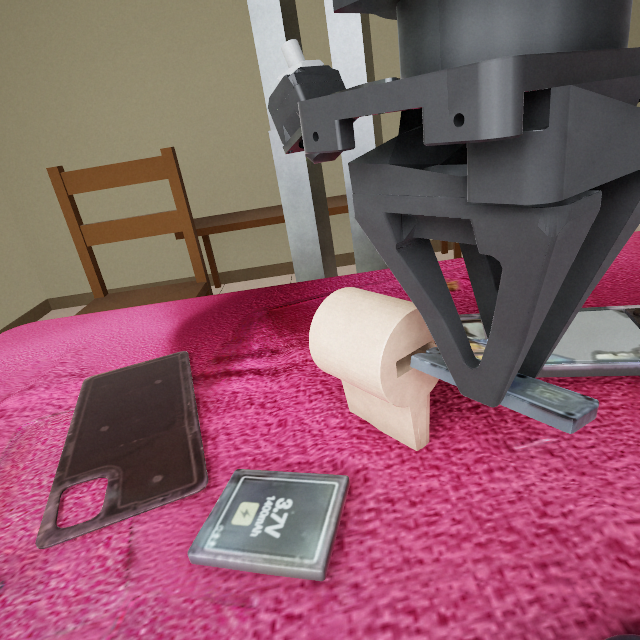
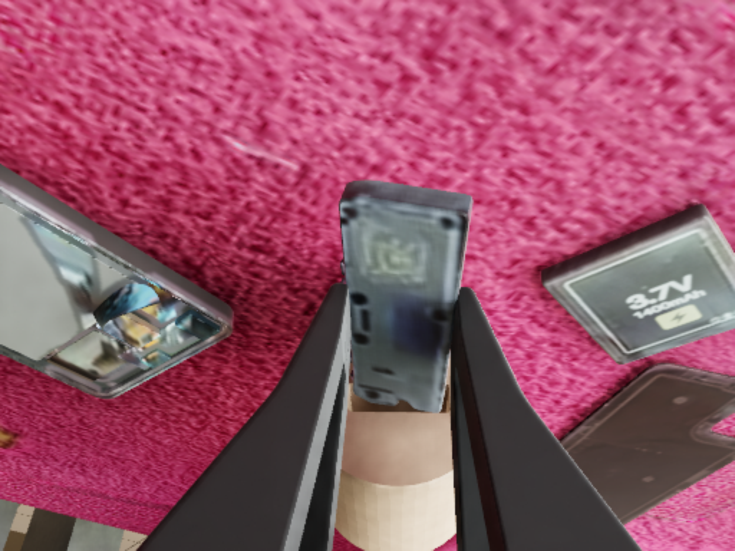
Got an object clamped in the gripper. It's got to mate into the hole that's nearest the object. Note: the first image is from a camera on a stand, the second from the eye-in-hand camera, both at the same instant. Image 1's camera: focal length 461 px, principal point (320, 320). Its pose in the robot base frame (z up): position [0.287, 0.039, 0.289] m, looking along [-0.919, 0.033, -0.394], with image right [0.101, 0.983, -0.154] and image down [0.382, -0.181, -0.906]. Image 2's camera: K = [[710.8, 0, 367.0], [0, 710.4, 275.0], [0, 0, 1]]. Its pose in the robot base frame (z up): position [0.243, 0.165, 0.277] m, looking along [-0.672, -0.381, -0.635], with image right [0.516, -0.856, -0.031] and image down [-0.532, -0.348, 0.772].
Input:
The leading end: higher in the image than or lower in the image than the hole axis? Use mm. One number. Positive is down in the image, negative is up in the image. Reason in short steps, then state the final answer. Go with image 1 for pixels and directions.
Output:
Leading end at (423, 354), hole at (416, 357)
Gap along the axis ≈ 4.1 mm
Pushed straight in, it lands at (415, 351)
Its miss has a component of 5.1 px up in the image
Scale that way ≈ 2.34 px/mm
Offset = 5.1 / 2.34 = 2.2 mm
Answer: -2.2
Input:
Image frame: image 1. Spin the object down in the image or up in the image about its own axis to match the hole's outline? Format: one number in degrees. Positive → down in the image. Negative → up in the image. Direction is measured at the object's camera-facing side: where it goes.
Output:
13
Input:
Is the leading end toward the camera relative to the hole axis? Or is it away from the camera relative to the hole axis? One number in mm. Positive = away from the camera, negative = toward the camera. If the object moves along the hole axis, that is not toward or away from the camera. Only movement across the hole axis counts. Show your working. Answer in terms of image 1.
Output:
Image 1: leading end at (423, 354), hole at (416, 357)
Image 2: leading end at (398, 400), hole at (396, 397)
Let g be the gap along the axis, d the offset away from image 1's camera, and s the offset downward in image 1
s ≈ -2.2 mm
In image 1 it looks 2.1 mm out along the axis: 0.81 g + 0.59 d = 2.1
In image 2 it looks 0.3 mm across the axis (right is positive): -0.8 d + 0.6 s = 0.3
Solving: g = 4.1 mm, d = -2.0 mm
Answer: -2.0
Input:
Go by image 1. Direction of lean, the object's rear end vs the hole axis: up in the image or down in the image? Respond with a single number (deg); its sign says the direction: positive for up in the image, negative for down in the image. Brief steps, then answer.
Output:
Leading end at (423, 354)
50 mm back along its center line: (539, 398)
If it were straight, that would be at (540, 396)
The difference has a component of 2.3 px down in the image
At about 2.97 px/mm, that's 2.3 / 2.97 = 0.8 mm
Its rear end leans asin(0.8 / 50) = 1° that way, so its leading end points up in the image
Answer: -1
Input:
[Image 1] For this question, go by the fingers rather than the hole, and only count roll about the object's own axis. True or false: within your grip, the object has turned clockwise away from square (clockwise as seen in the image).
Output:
True
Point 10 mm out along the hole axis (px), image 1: (435, 364)
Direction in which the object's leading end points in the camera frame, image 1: [-0.62, -0.24, 0.75]
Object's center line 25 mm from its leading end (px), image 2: (399, 338)
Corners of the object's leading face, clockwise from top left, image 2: (362, 384), (438, 399), (434, 417), (357, 400)
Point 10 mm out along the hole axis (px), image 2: (396, 376)
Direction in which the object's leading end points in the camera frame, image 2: [0.02, 0.65, 0.76]
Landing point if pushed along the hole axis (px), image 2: (398, 408)
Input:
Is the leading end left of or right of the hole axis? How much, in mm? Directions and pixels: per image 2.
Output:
0.3 mm right
